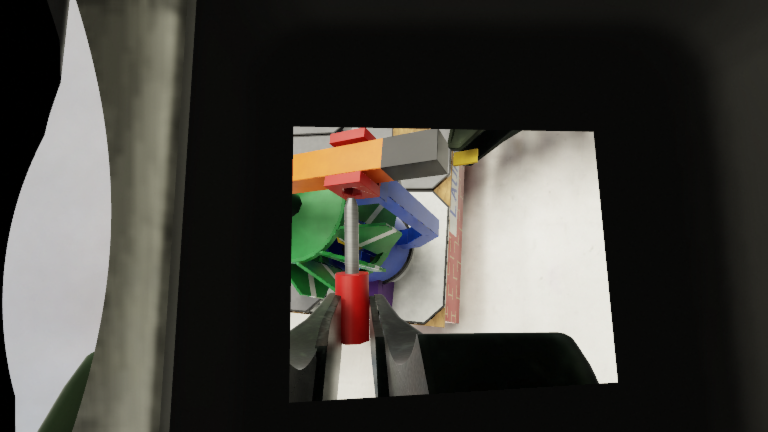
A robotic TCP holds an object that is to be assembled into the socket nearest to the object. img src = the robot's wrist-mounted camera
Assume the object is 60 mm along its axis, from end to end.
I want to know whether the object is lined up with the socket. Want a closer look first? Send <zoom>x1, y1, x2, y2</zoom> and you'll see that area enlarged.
<zoom>300, 160, 400, 260</zoom>
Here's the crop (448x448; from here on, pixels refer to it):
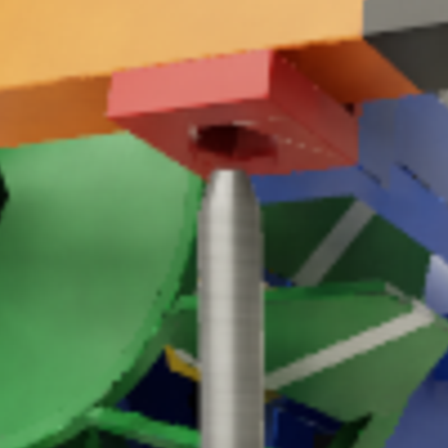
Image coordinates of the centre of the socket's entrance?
(232, 142)
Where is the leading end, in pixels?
(229, 169)
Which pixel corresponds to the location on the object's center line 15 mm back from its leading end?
(231, 327)
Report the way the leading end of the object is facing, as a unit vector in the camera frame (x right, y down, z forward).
[-0.01, -1.00, 0.03]
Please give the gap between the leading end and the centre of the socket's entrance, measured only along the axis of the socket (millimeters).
3.9
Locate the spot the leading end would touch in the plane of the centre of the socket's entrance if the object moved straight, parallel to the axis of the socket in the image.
(233, 132)
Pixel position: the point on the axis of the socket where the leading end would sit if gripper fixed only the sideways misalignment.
(229, 179)
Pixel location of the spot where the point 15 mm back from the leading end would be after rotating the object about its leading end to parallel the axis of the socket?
(213, 321)
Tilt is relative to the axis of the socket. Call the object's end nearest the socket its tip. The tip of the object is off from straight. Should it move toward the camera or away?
away
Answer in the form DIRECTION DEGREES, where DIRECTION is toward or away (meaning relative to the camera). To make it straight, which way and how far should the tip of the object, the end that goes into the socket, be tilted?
away 15
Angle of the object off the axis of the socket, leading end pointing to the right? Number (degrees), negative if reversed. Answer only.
-7
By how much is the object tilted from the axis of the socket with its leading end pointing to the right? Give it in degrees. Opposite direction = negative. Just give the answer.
-7
